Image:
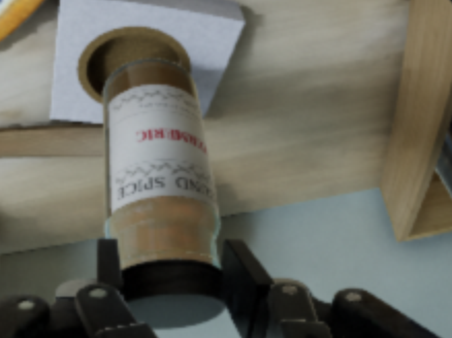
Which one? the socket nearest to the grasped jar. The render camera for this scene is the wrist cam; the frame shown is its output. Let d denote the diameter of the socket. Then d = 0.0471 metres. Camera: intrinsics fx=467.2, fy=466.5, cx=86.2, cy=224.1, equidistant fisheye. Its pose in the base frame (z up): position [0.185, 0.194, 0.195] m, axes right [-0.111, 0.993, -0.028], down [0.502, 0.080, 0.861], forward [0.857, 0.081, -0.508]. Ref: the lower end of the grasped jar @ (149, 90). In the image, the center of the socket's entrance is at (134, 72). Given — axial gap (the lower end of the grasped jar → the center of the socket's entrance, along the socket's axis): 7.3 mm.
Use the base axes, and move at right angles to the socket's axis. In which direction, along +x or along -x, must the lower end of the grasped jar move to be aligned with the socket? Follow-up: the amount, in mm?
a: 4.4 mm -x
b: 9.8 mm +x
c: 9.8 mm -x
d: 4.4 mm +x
a
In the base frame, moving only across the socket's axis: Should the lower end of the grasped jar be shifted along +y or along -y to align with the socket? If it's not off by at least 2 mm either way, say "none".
-y
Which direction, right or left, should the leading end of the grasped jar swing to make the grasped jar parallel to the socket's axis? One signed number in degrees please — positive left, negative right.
-1
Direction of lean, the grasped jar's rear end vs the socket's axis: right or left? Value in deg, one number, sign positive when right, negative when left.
+1
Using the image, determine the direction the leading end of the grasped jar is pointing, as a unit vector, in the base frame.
[-0.02, -0.02, -1.00]
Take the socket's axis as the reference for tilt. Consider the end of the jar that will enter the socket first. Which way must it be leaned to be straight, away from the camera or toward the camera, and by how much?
Away from the camera, 2°
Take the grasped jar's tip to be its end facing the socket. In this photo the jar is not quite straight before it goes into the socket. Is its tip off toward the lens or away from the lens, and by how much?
Toward the lens, 2°
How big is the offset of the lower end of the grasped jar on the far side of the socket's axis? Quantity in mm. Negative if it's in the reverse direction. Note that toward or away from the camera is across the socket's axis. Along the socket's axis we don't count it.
+6.3
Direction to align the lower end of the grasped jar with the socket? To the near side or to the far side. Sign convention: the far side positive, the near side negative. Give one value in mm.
-6.3
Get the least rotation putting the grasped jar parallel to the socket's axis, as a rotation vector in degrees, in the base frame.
[1, -1, 0]
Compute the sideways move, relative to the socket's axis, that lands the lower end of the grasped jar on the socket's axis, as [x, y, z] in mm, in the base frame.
[-4.4, -7.9, 0.0]
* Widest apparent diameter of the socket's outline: 96 px
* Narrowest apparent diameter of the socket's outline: 71 px
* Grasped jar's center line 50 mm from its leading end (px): (157, 173)
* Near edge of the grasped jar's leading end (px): (147, 56)
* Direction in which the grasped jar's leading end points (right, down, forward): [0.01, -0.87, 0.49]
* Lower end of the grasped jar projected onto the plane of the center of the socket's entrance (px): (148, 80)
